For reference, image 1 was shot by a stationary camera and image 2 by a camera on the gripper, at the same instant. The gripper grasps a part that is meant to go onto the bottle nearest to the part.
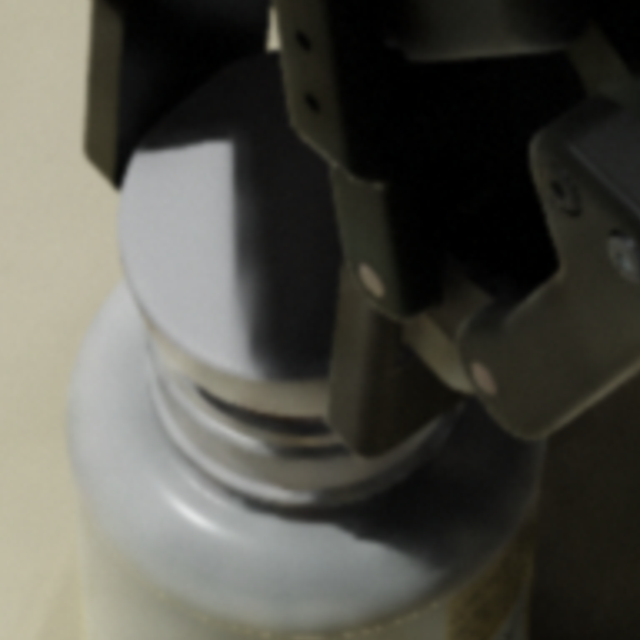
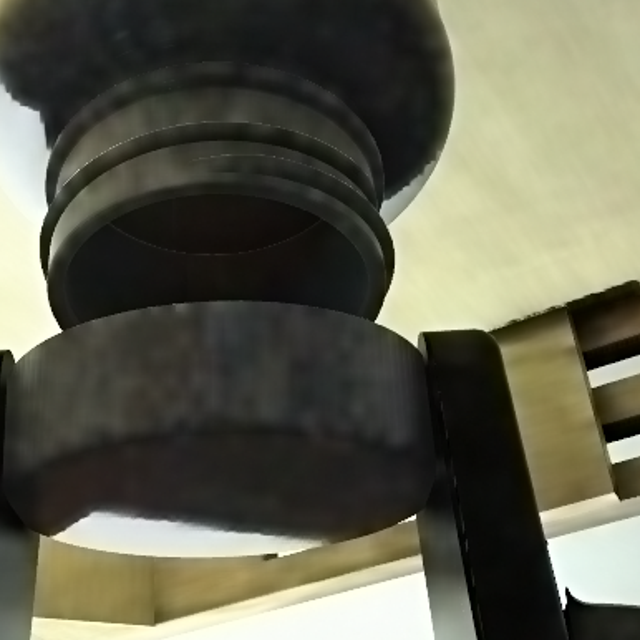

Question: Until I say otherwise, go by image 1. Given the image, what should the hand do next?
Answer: Tilt the part's rear end 9° right and 8° away from the camera, pivoting on its leading end. Then push it straight on.

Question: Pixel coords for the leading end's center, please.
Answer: [309, 248]

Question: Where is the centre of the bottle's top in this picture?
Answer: [307, 300]

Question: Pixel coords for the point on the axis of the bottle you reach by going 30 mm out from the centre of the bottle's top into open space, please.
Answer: [308, 167]

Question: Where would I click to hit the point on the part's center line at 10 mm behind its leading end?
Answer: [296, 215]

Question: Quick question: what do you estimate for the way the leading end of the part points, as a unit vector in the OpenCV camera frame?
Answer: [0.13, 0.34, 0.93]

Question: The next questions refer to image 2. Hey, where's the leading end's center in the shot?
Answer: [217, 392]

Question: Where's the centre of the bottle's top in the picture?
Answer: [216, 299]

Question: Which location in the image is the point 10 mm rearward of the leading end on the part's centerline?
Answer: [221, 493]

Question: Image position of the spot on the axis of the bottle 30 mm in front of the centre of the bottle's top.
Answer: [221, 572]

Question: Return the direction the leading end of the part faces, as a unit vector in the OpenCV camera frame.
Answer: [-0.03, -0.88, 0.48]

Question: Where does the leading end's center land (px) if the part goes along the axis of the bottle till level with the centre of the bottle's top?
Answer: [215, 297]

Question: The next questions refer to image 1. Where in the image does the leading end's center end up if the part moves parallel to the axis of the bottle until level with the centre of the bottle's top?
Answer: [309, 298]
